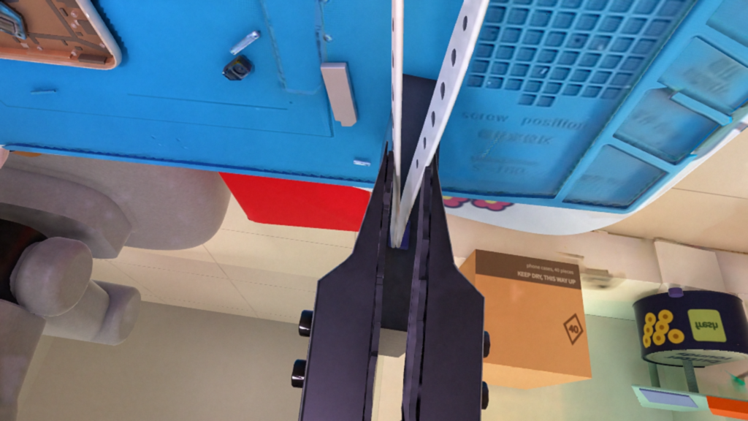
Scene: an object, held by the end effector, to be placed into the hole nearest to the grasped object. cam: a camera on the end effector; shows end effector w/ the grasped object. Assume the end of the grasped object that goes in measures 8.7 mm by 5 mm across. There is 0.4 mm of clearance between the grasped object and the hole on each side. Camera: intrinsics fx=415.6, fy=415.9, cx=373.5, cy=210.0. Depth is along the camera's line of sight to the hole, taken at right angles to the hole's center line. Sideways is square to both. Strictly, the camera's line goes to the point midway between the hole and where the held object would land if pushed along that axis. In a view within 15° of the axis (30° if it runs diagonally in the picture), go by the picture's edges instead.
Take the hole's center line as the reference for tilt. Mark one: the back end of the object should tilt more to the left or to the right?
right

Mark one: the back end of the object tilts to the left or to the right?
left

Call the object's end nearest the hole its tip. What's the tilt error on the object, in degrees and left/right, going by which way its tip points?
6.4° right

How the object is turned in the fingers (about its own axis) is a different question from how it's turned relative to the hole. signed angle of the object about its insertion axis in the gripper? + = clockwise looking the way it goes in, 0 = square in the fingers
-7.8°

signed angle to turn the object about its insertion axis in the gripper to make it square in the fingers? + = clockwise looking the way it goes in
+7.8°

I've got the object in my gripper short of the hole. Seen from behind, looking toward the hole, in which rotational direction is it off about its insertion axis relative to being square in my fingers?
Counter-clockwise

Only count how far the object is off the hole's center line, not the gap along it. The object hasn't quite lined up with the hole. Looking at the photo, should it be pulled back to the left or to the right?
It should be pulled back to the right.

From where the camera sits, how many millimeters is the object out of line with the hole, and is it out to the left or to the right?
1 mm, to the left

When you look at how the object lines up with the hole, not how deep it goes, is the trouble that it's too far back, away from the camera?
No

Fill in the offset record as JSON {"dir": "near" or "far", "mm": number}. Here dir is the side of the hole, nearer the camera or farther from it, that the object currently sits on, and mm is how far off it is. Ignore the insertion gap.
{"dir": "near", "mm": 4}

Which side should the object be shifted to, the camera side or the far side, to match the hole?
The far side, 4 mm.

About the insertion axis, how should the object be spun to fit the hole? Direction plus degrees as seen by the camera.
CW 9.0°

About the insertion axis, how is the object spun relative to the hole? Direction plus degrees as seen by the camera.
CCW 9.0°

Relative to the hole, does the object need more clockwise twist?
Yes.
